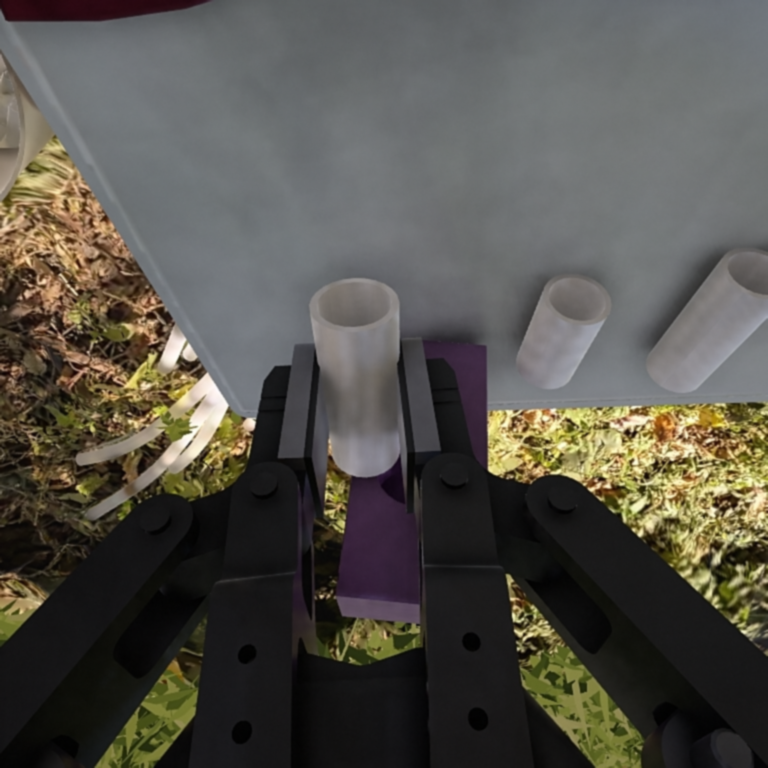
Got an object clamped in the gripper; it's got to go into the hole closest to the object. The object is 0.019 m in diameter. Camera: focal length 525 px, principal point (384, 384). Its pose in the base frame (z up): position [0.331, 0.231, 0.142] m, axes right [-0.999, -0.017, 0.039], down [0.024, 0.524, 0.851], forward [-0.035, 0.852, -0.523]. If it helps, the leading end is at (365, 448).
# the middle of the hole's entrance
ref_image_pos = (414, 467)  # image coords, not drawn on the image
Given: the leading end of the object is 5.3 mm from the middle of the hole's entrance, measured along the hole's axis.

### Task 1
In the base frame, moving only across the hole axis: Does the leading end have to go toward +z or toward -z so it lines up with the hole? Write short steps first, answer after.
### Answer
Move to the right ≈ 14.1 mm, along [-0.99, 0.00, 0.11]
Move away from the viewer ≈ -2.4 mm, along [-0.11, 0.00, -0.99]
z: 14.1 × 0.11 + -2.4 × -0.99 = 3.9 mm
Answer: +z

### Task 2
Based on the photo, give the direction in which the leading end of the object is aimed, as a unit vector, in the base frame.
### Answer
[-0.03, 0.97, 0.23]

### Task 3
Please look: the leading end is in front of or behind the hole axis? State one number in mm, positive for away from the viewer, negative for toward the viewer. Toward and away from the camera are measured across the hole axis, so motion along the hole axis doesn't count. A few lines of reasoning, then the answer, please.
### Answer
Leading end at (365, 448), hole at (414, 467)
Gap along the axis ≈ 5.3 mm
Pushed straight in, it lands at (366, 456)
Its miss has a component of 7.8 px away from the viewer
Scale that way ≈ 3.23 px/mm
Offset = 7.8 / 3.23 = 2.4 mm
Answer: 2.4

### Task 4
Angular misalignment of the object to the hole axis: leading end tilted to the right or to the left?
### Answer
right

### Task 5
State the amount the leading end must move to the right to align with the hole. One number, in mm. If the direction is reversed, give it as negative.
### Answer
14.1

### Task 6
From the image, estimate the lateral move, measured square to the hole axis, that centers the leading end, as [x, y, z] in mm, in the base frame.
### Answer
[-13.8, 0.0, 3.9]

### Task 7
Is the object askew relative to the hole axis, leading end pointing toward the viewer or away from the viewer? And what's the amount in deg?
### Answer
toward, 13°

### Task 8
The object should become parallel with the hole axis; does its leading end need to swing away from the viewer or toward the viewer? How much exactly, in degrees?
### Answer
away, 13°
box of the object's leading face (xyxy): [331, 423, 400, 477]
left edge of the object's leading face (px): (331, 447)
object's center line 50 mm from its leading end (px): (354, 303)
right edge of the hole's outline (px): (453, 470)
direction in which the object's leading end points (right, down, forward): [0.03, 0.71, 0.71]
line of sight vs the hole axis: 23°
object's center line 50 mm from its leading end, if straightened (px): (362, 343)
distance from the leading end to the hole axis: 14.3 mm
